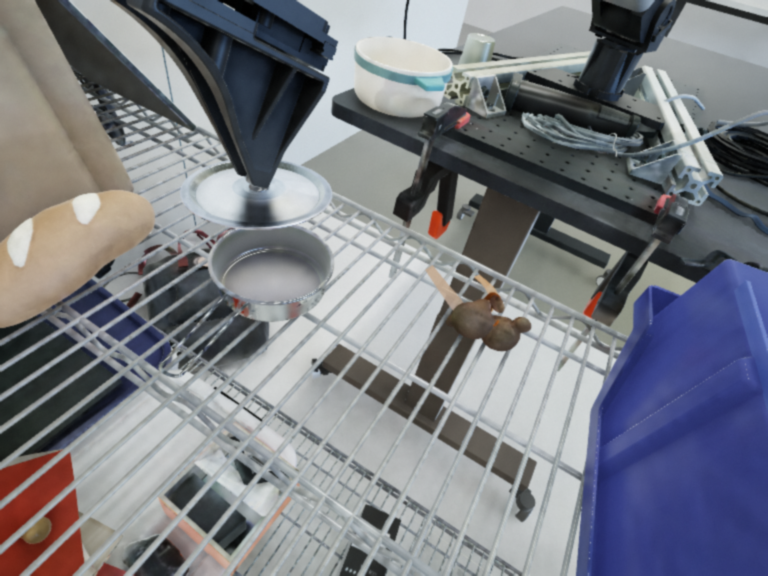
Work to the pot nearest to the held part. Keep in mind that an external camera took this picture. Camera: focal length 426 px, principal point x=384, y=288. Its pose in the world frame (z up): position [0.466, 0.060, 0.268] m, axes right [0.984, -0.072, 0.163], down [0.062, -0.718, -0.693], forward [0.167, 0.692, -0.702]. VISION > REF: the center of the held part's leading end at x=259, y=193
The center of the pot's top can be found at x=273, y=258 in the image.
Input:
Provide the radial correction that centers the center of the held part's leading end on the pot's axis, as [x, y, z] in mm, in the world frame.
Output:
[7.5, 4.3, 0.0]
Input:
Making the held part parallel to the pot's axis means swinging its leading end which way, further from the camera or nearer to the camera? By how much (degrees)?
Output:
further, 6 degrees
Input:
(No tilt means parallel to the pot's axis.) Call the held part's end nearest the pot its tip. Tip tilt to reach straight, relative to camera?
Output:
6° away from the camera.
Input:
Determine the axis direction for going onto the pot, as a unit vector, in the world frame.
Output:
[0.00, 0.00, -1.00]
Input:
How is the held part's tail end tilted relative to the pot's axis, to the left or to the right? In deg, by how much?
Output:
left, 1 degree
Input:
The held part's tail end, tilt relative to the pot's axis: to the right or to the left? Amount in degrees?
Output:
left, 1 degree
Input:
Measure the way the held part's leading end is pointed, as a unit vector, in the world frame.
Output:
[0.03, -0.10, -0.99]
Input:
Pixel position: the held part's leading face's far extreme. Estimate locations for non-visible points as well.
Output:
x=259, y=166
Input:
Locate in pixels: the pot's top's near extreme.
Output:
x=275, y=304
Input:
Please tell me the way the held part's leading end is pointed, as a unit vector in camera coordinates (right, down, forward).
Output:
[-0.13, 0.76, 0.64]
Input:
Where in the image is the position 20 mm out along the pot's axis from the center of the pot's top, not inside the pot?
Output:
x=272, y=238
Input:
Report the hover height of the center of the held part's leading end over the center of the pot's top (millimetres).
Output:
63 mm
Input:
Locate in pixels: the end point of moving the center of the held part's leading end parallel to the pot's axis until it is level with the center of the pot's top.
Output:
x=262, y=261
